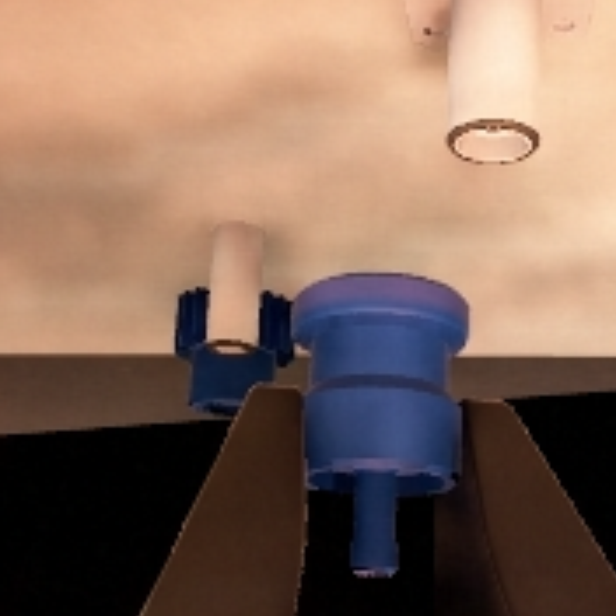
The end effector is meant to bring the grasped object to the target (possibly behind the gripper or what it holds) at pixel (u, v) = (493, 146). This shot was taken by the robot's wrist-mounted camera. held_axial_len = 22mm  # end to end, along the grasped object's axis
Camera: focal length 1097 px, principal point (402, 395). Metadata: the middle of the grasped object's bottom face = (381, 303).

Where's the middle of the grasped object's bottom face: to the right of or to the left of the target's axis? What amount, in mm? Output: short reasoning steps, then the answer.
Leading end at (381, 303), target at (493, 146)
Gap along the axis ≈ 16.7 mm
Pushed straight on, it lands at (389, 114)
Its miss has a component of 104.4 px to the left
Scale that way ≈ 11.51 px/mm
Offset = 104.4 / 11.51 = 9.1 mm
=> Left, 9.1 mm
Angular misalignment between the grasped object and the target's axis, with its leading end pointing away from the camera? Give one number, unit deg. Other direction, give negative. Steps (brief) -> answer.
If it were straight, the grasped object would be seen about 73° from end-on
It's seen about 69° from end-on
Its back end leans 73 - 69 = 4° nearer to the camera, so its leading end points further from the camera
=> 4
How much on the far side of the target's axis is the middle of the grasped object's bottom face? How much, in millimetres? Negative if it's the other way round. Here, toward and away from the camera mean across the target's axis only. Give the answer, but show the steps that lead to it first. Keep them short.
Leading end at (381, 303), target at (493, 146)
Gap along the axis ≈ 16.7 mm
Pushed straight on, it lands at (389, 114)
Its miss has a component of 29.2 px nearer to the camera
Scale that way ≈ 5.18 px/mm
Offset = 29.2 / 5.18 = 5.6 mm
=> -5.6
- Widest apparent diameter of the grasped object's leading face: 177 px
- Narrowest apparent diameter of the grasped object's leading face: 62 px
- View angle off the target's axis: 65°
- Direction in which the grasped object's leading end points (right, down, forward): [0.02, -0.96, 0.27]
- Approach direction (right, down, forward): [0.04, -0.98, 0.21]
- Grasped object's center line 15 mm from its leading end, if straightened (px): (373, 487)
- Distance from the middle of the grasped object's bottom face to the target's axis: 10.7 mm
